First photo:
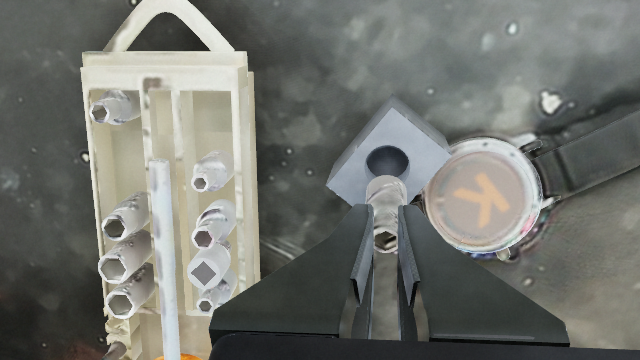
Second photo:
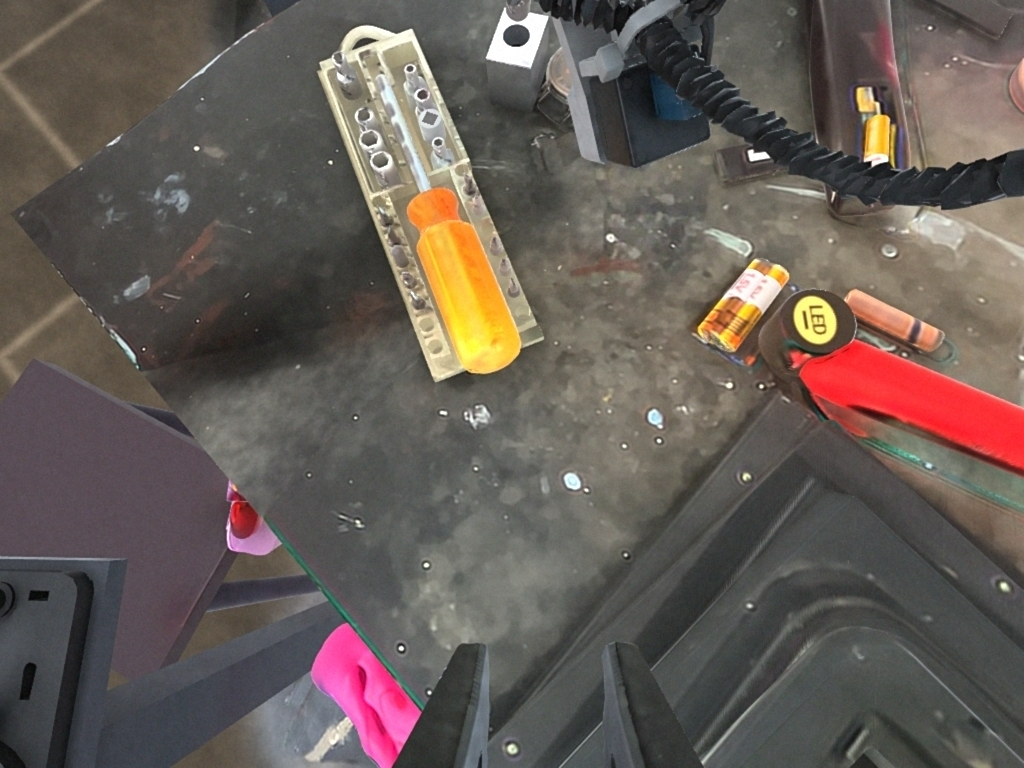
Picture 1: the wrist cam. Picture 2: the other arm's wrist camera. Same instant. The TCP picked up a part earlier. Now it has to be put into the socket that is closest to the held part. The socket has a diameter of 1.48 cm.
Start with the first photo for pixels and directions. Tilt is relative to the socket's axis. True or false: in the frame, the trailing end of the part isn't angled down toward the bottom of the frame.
False
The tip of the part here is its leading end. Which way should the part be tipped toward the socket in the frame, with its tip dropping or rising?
dropping
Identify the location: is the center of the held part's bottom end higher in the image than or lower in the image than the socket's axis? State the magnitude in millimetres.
3 mm lower
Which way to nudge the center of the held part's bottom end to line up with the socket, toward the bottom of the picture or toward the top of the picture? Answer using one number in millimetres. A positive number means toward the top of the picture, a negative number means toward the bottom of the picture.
3
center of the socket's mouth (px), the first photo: (387, 167)
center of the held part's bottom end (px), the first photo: (386, 191)
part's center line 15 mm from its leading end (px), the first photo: (385, 219)
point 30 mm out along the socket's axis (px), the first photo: (386, 192)
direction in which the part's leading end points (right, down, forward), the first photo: [0.10, -0.51, 0.85]
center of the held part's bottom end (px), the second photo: (517, 10)
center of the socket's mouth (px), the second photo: (516, 35)
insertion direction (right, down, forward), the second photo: [0.04, 0.23, 0.97]
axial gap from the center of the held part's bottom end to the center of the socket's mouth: 18 mm
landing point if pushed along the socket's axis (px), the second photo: (518, 40)
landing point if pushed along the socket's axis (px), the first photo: (386, 176)
